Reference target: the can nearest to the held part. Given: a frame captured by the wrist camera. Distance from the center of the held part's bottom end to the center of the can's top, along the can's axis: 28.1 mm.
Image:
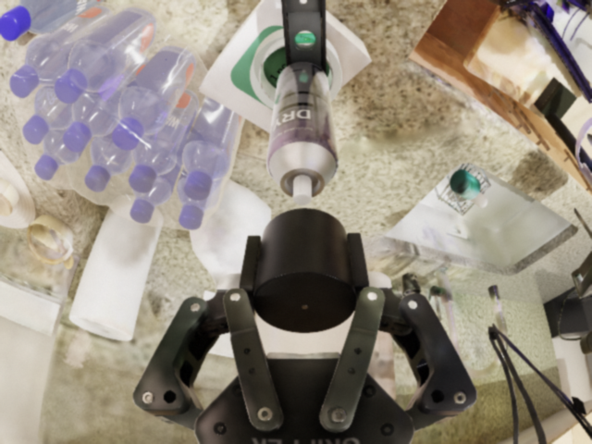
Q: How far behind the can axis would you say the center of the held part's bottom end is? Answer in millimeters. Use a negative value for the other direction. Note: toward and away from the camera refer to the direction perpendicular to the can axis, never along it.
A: 6.1

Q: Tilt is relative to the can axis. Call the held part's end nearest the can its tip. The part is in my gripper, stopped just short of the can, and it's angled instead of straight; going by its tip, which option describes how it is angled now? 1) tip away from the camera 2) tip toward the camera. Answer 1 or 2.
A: 1

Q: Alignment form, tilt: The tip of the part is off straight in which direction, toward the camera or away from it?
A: The tip is off straight by 15° away from the camera.

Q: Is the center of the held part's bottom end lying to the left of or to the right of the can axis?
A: right

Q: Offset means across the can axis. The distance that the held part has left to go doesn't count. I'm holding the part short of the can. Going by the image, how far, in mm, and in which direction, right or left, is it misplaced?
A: 1.7 mm, right

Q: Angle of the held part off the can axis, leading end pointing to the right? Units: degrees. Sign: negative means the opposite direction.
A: 0
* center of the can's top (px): (302, 200)
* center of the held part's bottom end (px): (304, 242)
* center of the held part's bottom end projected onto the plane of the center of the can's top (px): (304, 206)
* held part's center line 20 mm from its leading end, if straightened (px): (304, 272)
